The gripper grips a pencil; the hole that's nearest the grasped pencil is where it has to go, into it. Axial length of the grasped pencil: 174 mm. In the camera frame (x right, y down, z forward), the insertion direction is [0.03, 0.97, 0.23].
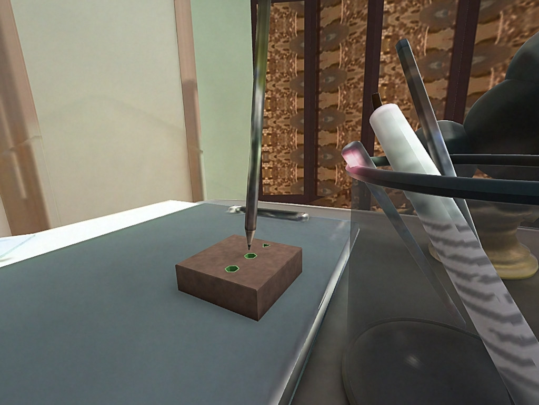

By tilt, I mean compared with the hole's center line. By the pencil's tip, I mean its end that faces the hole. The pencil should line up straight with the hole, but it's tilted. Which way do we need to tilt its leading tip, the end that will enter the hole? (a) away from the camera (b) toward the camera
a

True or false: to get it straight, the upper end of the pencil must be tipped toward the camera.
True

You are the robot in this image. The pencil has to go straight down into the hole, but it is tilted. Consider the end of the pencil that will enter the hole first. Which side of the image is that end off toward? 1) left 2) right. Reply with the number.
1

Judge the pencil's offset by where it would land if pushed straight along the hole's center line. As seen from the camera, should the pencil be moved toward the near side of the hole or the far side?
far

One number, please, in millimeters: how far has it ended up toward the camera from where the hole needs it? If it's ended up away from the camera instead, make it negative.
+2.4 mm
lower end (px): (249, 250)
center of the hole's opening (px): (250, 255)
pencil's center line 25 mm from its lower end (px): (251, 212)
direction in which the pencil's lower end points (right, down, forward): [-0.07, 0.99, 0.14]
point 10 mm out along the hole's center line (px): (249, 241)
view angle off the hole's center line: 65°
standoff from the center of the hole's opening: 0.0052 m
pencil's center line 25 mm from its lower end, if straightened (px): (247, 213)
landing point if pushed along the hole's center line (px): (249, 257)
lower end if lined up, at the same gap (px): (250, 248)
